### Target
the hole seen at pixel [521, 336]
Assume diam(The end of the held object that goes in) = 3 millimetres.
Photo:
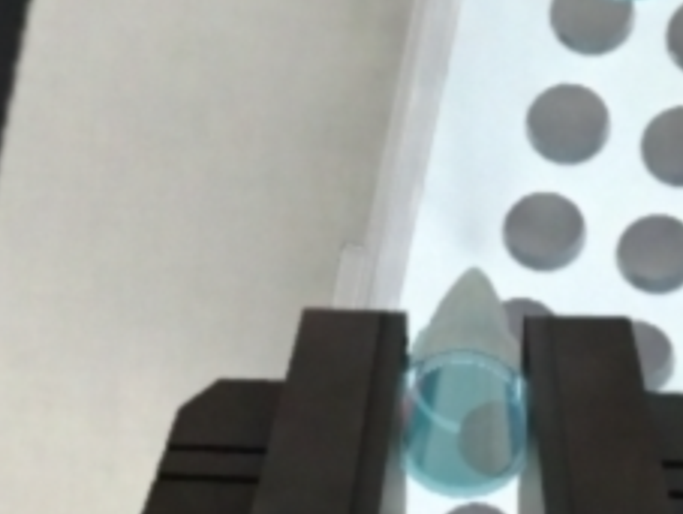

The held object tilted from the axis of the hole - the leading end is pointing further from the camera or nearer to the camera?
further

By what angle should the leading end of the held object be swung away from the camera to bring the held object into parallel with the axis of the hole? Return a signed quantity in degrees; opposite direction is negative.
-13

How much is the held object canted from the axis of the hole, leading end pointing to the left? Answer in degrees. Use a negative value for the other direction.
0

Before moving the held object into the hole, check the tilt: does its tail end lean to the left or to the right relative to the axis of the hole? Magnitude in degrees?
0 deg

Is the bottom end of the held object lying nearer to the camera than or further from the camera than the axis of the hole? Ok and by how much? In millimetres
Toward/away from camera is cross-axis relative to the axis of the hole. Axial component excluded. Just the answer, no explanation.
nearer, 7.1 mm

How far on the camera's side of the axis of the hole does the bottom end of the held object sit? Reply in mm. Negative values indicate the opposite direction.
+7.1
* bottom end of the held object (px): (474, 274)
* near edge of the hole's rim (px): (520, 298)
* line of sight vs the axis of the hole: 22 deg
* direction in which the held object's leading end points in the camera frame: [0.09, -0.01, 1.00]
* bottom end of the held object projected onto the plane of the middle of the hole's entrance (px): (474, 265)
